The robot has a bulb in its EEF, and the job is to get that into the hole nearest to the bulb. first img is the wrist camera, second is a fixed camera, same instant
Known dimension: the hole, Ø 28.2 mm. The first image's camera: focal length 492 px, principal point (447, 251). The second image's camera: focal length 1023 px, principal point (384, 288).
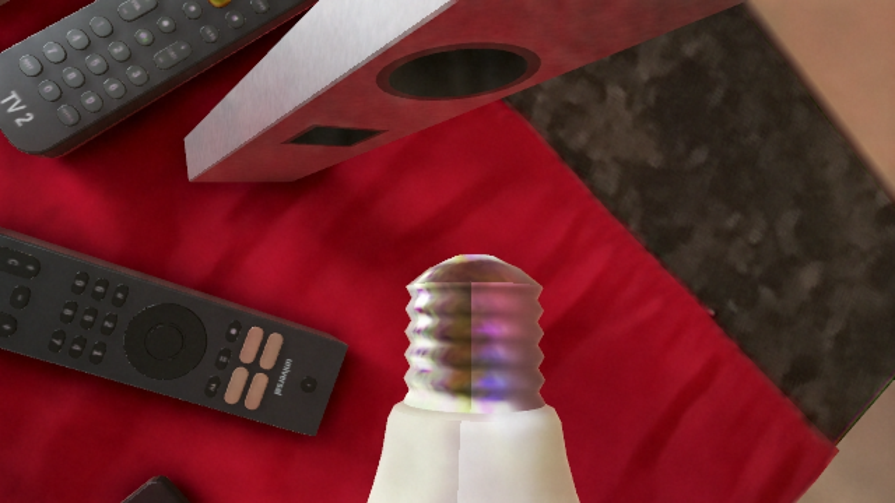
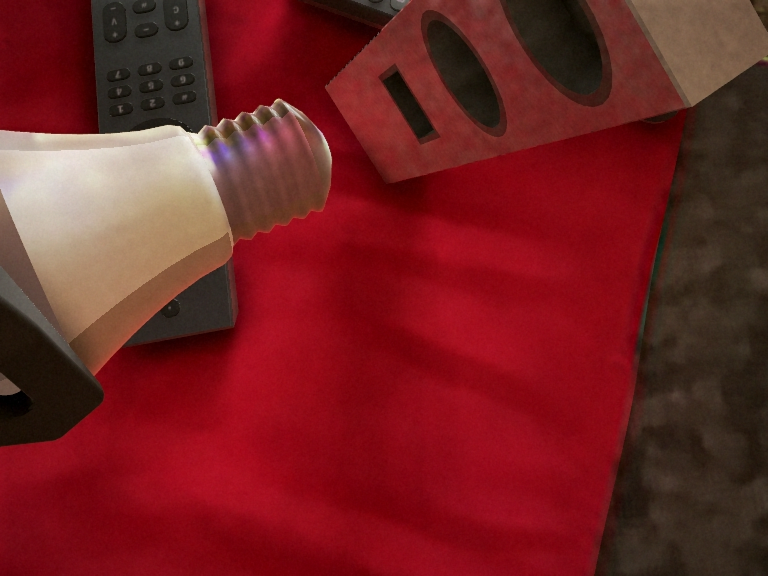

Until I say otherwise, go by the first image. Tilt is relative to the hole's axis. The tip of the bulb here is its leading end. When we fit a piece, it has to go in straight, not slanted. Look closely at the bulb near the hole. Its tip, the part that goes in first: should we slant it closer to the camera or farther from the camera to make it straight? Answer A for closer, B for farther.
A
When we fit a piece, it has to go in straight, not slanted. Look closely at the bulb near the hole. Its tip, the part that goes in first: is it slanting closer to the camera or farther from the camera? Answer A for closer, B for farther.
B
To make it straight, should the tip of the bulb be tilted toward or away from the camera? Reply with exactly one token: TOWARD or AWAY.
TOWARD
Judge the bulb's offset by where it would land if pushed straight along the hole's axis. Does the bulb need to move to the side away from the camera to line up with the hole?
Yes
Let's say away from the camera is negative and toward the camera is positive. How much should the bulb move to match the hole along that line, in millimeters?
-4.9 mm
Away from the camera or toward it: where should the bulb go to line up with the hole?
Away from it
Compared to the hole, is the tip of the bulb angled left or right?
Right.
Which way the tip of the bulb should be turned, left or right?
It should be turned to the left.
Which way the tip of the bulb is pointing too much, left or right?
It points too much to the right.
